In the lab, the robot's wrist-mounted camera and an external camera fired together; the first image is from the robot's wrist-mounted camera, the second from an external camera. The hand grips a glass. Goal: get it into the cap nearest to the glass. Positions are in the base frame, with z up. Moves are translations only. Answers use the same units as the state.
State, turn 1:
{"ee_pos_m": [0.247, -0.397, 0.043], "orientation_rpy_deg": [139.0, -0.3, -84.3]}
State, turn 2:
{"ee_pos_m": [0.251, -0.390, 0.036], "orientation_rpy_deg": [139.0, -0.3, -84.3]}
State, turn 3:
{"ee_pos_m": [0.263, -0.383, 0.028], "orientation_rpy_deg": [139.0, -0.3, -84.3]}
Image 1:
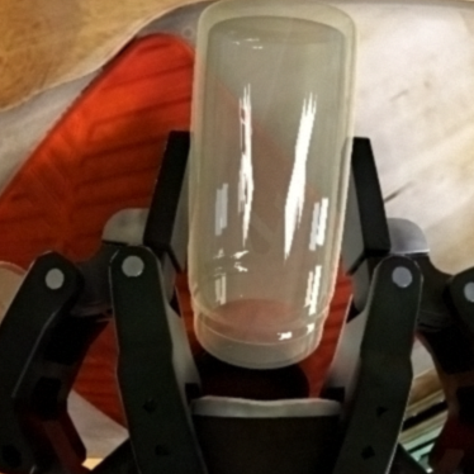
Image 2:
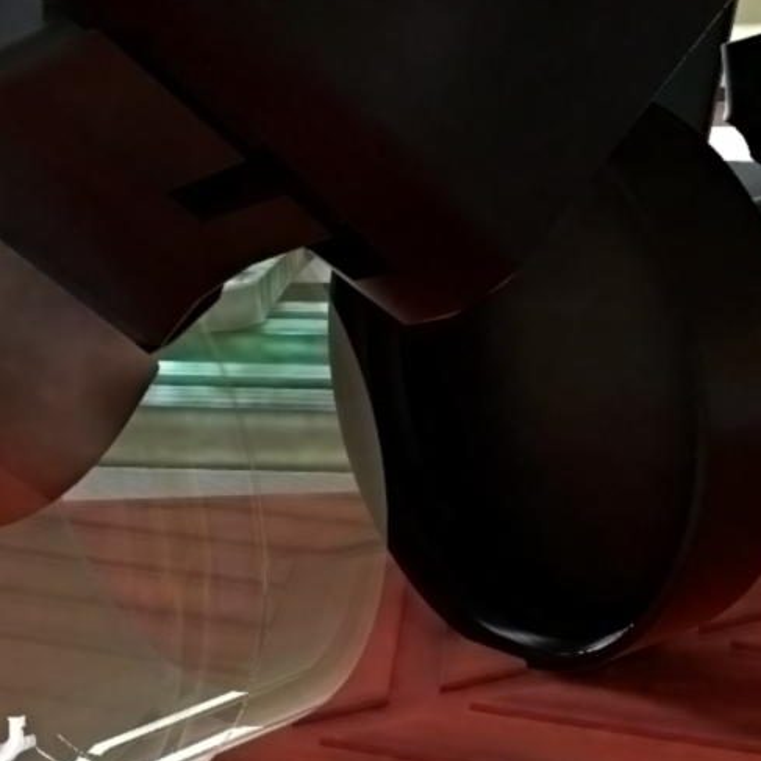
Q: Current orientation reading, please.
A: [139.0, -0.3, -84.3]
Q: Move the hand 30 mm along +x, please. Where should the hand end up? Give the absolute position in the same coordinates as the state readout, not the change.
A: [0.293, -0.383, 0.028]
